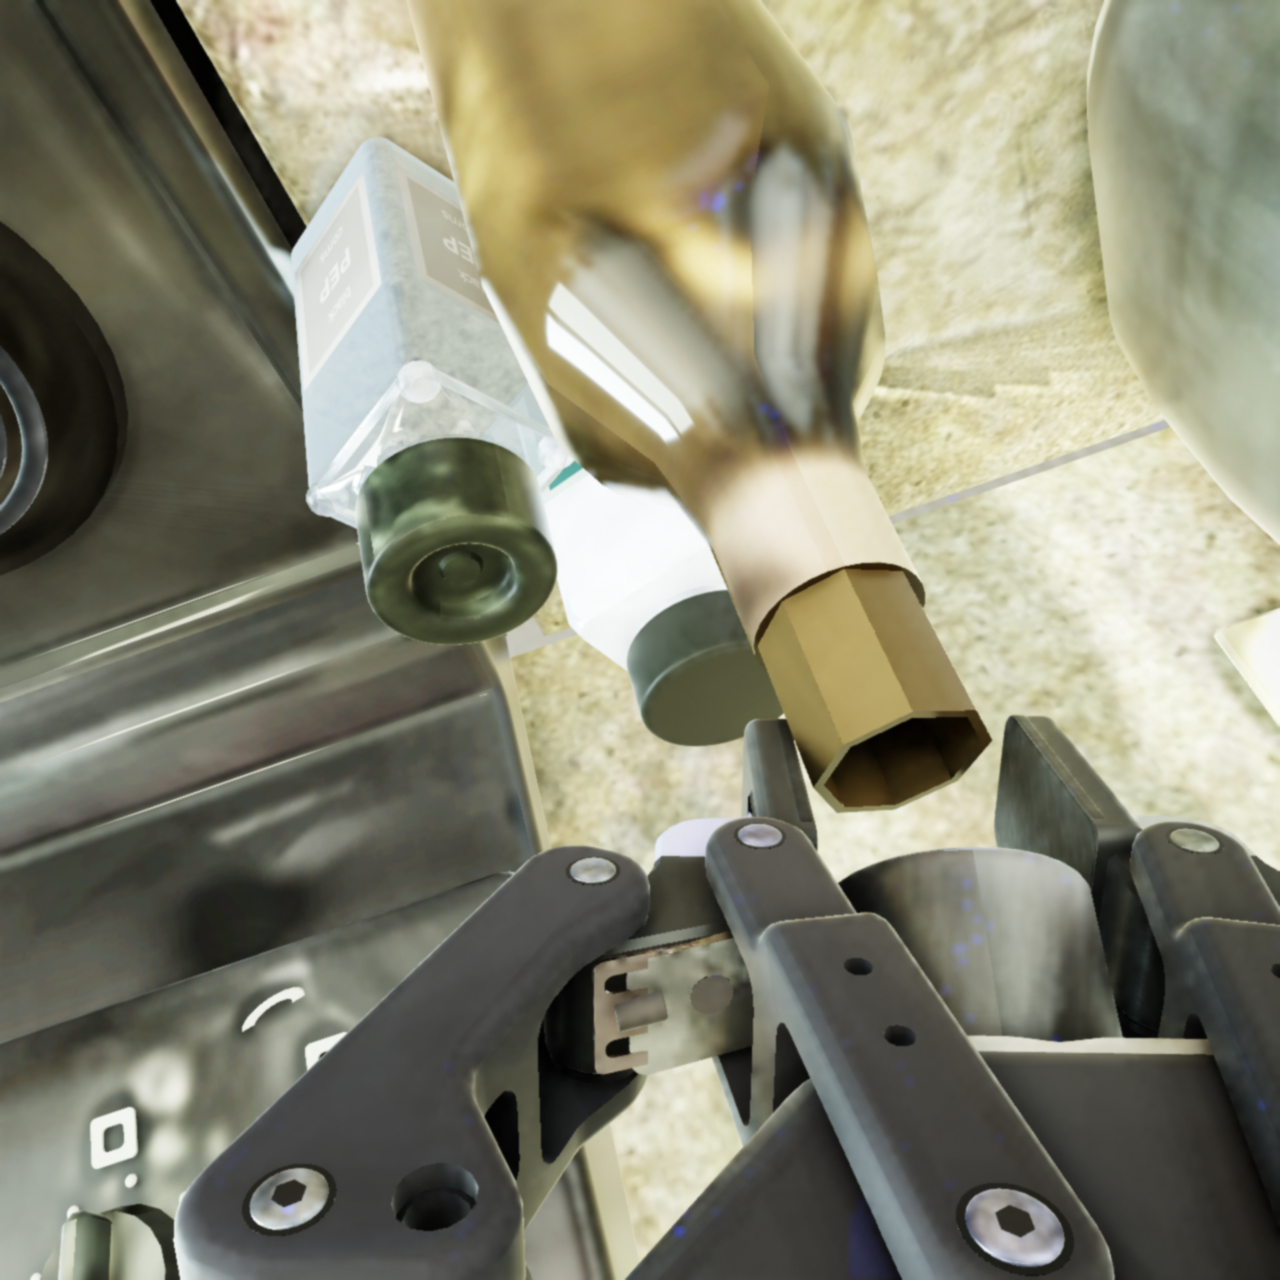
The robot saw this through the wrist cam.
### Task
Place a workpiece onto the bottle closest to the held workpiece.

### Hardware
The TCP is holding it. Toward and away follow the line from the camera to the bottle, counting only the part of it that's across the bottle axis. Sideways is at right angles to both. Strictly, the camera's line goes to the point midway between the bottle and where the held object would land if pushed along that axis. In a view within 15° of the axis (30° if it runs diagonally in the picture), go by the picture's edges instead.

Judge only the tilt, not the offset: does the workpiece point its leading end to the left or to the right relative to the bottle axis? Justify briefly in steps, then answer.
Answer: Leading end at [951, 894]
10 mm back along its center line: [963, 977]
If it were straight, that would be at [987, 972]
The difference has a component of 23.5 px to the left
At about 8.85 px/mm, that's 23.5 / 8.85 = 2.7 mm
Its tail end leans asin(2.7 / 10) = 16° that way, so its leading end points to the right
=> right

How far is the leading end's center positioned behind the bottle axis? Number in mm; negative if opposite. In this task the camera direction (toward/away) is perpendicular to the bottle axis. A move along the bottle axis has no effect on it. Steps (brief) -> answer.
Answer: Leading end at [951, 894], bottle at [903, 763]
Gap along the axis ≈ 22.1 mm
Pushed straight on, it lands at [883, 744]
Its miss has a component of 26.0 px toward the viewer
Scale that way ≈ 3.51 px/mm
Offset = 26.0 / 3.51 = 7.4 mm
=> -7.4

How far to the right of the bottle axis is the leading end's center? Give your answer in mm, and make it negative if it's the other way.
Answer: -1.3
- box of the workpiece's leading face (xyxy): [822, 841, 1088, 938]
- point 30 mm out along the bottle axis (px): [998, 969]
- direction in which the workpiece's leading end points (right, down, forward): [0.02, -0.83, 0.56]
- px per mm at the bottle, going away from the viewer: 3.4
